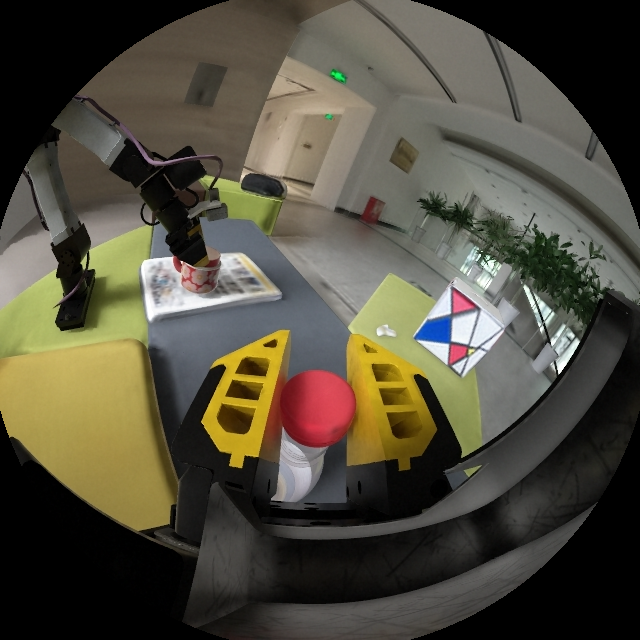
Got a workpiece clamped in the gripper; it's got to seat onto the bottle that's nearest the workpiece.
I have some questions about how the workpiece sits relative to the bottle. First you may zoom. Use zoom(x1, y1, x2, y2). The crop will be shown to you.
zoom(250, 340, 390, 480)
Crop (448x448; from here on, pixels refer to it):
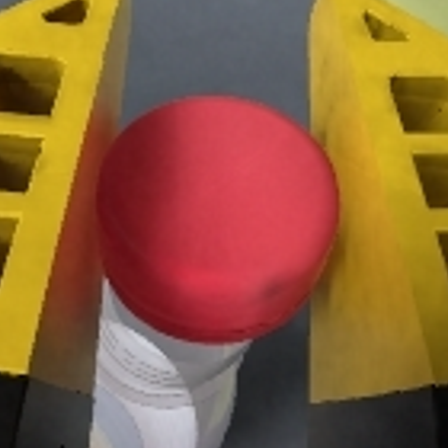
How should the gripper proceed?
Swing the workpiece's tail end 15 degrees to the right, pivoting on its leading end. Move the workpiece 2.7 mm to the right and 2.2 mm toward the top of the picture. Then guide it straight on.
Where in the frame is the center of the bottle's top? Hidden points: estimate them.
[182, 295]
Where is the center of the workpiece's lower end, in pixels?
[211, 245]
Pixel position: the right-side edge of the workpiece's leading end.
[320, 247]
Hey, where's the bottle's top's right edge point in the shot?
[261, 307]
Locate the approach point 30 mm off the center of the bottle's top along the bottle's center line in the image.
[247, 211]
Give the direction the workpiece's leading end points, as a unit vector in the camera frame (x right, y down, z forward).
[-0.08, 0.80, 0.59]
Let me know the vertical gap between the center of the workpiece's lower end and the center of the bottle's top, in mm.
22.8
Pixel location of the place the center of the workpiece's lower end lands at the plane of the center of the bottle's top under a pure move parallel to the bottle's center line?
[166, 304]
